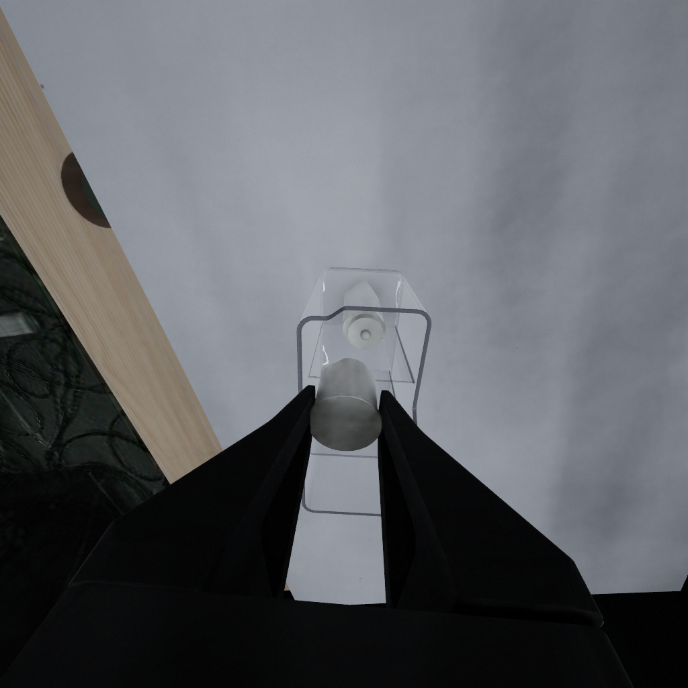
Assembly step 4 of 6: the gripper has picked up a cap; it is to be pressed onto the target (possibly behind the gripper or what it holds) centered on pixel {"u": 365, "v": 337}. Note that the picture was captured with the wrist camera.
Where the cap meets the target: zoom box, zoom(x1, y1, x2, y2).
zoom(270, 320, 420, 470)
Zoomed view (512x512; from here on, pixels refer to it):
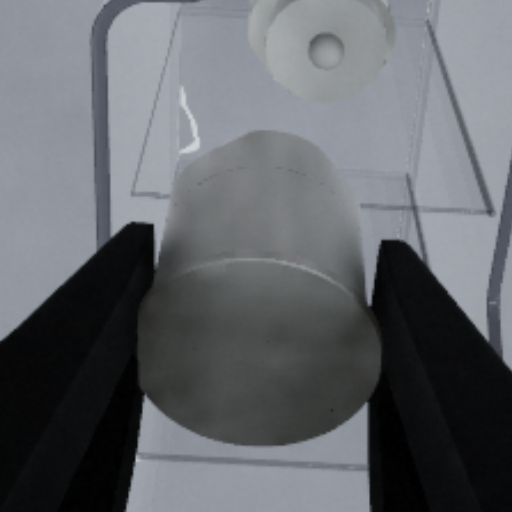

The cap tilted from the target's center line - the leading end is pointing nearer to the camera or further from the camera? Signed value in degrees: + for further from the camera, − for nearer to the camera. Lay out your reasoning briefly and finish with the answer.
Leading end at (264, 210)
20 mm back along its center line: (257, 318)
If it were straight, that would be at (261, 311)
The difference has a component of 7.3 px further from the camera
At about 7.2 px/mm, that's 7.3 / 7.2 = 1.0 mm
Its rear end leans asin(1.0 / 20) = 3° that way, so its leading end points nearer to the camera
So: -3

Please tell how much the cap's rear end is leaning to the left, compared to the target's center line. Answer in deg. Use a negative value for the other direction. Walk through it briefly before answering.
Leading end at (264, 210)
20 mm back along its center line: (257, 318)
If it were straight, that would be at (261, 311)
The difference has a component of 3.8 px to the left
At about 9.09 px/mm, that's 3.8 / 9.09 = 0.4 mm
Its rear end leans asin(0.4 / 20) = 1° that way, so its leading end points to the right
So: 1

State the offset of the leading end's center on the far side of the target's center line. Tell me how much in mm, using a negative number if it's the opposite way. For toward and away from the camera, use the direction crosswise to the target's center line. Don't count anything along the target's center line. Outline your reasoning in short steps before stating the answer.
Leading end at (264, 210), target at (326, 59)
Gap along the axis ≈ 34.2 mm
Pushed straight on, it lands at (269, 89)
Its miss has a component of 29.6 px further from the camera
Scale that way ≈ 5.74 px/mm
Offset = 29.6 / 5.74 = 5.2 mm
So: 5.2

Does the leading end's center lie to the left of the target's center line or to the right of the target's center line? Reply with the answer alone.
left

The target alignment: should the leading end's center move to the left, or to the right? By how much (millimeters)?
right, 9.0 mm
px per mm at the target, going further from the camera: 5.8
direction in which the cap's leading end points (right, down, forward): [0.05, -0.49, 0.87]
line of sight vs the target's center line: 25°
